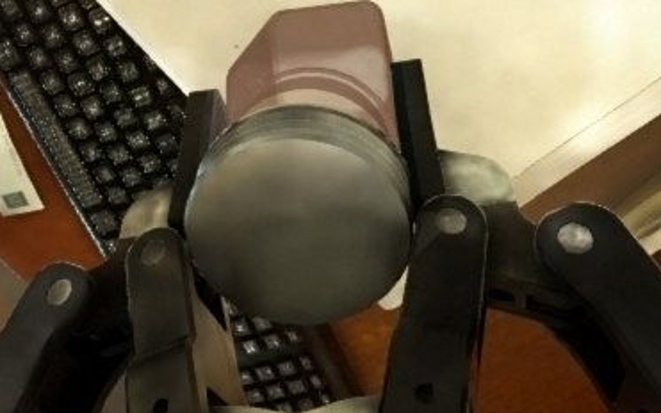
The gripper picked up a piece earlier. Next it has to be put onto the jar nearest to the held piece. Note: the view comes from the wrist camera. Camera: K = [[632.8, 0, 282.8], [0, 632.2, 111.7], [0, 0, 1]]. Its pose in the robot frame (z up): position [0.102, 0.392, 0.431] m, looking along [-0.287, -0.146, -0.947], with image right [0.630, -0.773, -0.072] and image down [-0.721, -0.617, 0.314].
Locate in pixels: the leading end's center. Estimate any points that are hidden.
[303, 203]
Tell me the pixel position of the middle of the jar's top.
[306, 173]
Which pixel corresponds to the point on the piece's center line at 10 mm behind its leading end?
[300, 233]
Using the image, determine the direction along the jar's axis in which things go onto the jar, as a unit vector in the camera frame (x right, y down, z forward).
[0.07, -0.31, 0.95]
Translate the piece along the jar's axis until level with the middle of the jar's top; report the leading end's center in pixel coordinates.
[305, 180]
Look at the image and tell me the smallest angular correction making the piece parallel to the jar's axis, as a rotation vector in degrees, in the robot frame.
[-3, 6, 0]
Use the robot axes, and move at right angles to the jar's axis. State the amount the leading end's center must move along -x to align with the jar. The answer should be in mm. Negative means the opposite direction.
-1
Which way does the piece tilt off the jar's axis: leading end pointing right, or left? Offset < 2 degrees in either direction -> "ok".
ok
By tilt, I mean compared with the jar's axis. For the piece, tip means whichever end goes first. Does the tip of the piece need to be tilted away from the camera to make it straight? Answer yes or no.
yes
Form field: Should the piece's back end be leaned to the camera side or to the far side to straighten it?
The back end should be leaned 7° to the camera side.
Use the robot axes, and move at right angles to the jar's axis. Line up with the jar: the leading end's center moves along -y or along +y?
+y
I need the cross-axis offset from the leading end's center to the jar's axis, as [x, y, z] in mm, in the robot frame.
[1.4, 1.0, 0.0]
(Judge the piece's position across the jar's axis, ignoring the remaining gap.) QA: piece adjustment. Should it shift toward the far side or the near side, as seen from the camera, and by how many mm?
Near side, 2 mm
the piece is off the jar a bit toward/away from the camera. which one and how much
away, 2 mm
